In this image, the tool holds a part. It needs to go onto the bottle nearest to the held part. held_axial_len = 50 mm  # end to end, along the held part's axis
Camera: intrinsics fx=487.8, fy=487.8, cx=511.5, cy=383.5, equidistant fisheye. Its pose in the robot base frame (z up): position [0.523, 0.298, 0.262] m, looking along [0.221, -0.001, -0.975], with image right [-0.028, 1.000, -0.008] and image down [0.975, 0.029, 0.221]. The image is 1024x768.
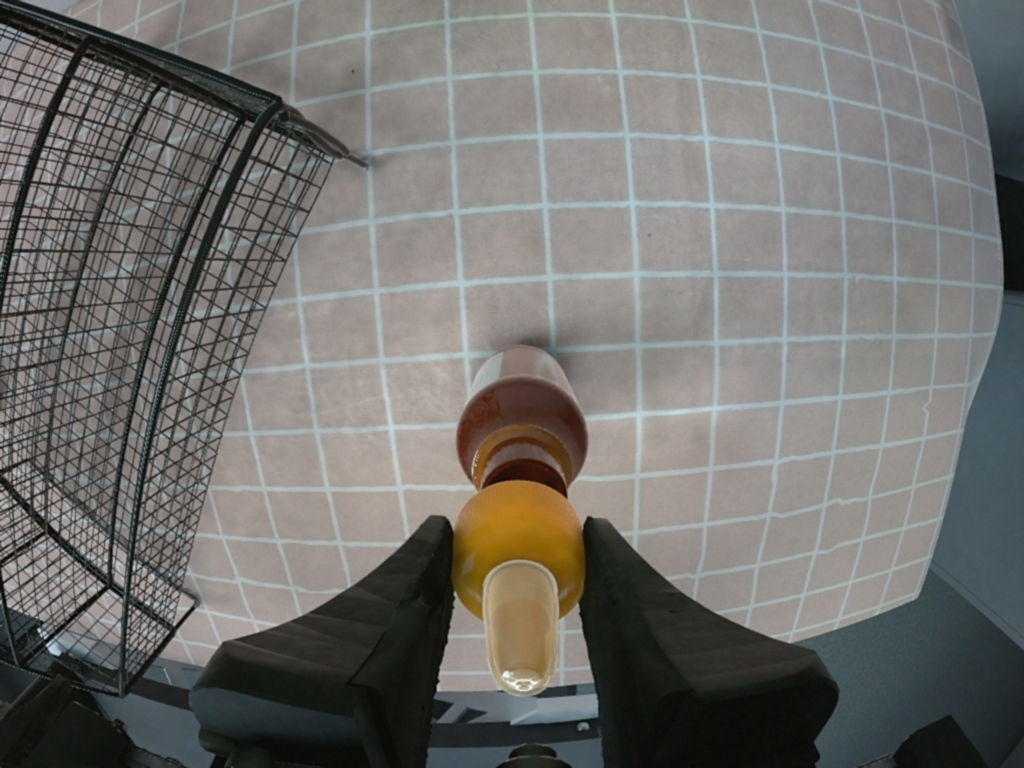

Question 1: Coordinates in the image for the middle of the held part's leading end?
(518, 537)
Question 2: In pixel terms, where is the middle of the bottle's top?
(524, 498)
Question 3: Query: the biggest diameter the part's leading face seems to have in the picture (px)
128 px
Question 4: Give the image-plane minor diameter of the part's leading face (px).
109 px
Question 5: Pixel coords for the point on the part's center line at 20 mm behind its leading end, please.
(517, 583)
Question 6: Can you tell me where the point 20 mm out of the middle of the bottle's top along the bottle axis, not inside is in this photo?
(525, 535)
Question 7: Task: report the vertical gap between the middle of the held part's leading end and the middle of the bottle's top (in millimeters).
16.7 mm
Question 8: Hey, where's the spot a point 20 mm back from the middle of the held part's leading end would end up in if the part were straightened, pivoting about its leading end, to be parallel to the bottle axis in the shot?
(518, 584)
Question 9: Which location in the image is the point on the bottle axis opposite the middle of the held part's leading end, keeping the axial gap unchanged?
(525, 528)
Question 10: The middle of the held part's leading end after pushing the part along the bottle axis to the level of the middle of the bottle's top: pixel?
(517, 507)
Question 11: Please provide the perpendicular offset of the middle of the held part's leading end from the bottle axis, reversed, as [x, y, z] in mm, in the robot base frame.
[-2.8, 1.7, 0.0]
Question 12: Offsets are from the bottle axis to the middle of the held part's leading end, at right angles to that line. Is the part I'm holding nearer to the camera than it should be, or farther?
It's farther than it should be.
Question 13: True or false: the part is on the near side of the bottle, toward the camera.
False
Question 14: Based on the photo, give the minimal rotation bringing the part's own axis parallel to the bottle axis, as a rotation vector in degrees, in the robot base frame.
[0, 1, 0]
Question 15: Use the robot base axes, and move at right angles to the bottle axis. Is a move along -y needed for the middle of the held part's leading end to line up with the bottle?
No
